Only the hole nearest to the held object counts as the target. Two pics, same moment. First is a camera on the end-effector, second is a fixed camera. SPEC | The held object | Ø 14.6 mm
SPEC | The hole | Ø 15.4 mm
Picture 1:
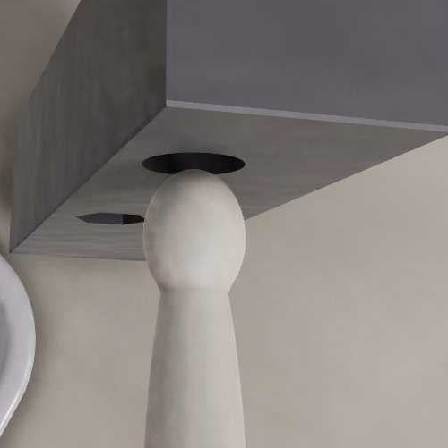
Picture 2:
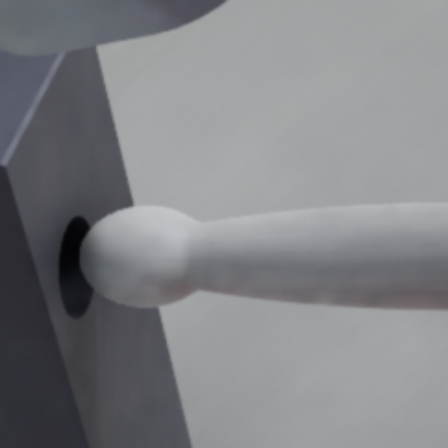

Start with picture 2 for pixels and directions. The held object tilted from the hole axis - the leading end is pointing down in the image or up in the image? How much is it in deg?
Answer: Down, 1 deg
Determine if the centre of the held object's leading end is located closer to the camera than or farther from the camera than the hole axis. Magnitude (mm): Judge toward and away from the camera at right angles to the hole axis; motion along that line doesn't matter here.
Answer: Closer, 2.5 mm
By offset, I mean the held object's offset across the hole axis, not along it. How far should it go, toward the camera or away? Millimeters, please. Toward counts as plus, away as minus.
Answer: -2.5 mm
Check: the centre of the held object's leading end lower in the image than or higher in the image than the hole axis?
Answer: Higher
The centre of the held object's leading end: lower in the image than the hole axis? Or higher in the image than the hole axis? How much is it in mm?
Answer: Higher, 1.6 mm
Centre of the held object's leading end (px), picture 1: [193, 170]
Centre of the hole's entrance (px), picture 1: [193, 164]
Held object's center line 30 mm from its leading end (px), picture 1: [194, 381]
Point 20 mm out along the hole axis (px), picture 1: [192, 299]
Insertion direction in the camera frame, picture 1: [0.03, -0.97, 0.23]
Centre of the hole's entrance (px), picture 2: [77, 267]
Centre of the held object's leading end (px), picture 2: [81, 256]
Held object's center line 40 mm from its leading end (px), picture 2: [360, 256]
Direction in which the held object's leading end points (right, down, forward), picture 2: [-0.88, -0.05, 0.48]
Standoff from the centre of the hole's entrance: 1.5 mm
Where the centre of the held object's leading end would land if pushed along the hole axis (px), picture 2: [72, 256]
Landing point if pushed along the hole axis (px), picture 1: [193, 160]
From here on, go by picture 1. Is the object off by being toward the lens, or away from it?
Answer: Toward the lens, 3.0 mm.
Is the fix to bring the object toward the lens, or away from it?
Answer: Away from the lens, 3.0 mm.
